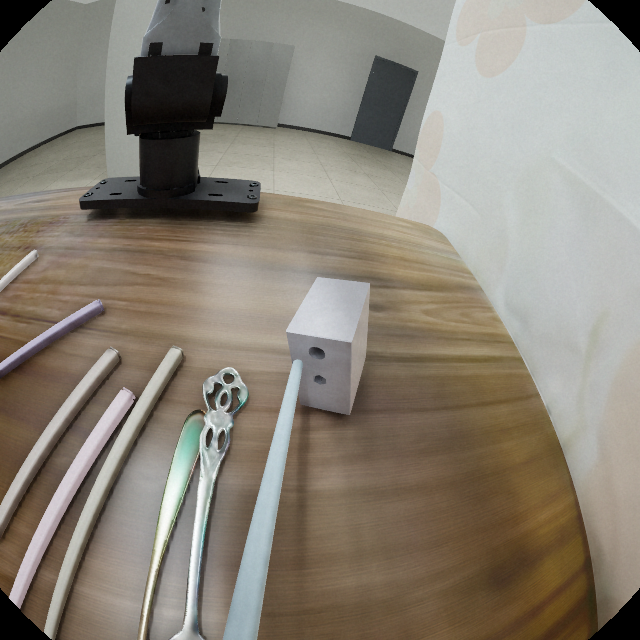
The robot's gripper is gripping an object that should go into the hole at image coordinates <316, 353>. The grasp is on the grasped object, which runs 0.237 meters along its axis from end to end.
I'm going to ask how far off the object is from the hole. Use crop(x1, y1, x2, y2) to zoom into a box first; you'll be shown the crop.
crop(250, 330, 350, 430)
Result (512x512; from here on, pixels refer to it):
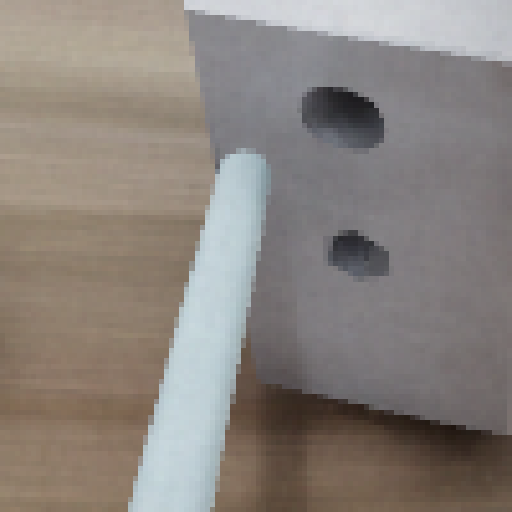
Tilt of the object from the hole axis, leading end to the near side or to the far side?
far side
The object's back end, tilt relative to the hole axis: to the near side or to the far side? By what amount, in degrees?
near side, 19 degrees
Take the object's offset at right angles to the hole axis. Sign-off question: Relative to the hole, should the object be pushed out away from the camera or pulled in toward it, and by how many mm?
In toward the camera, 5 mm
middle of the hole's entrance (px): (342, 119)
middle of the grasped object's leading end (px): (246, 167)
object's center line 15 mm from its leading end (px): (221, 281)
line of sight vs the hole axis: 50 degrees
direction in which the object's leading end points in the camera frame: [0.06, -0.42, 0.91]
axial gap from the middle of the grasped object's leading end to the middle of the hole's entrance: 5 mm
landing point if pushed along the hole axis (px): (266, 126)
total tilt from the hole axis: 21 degrees
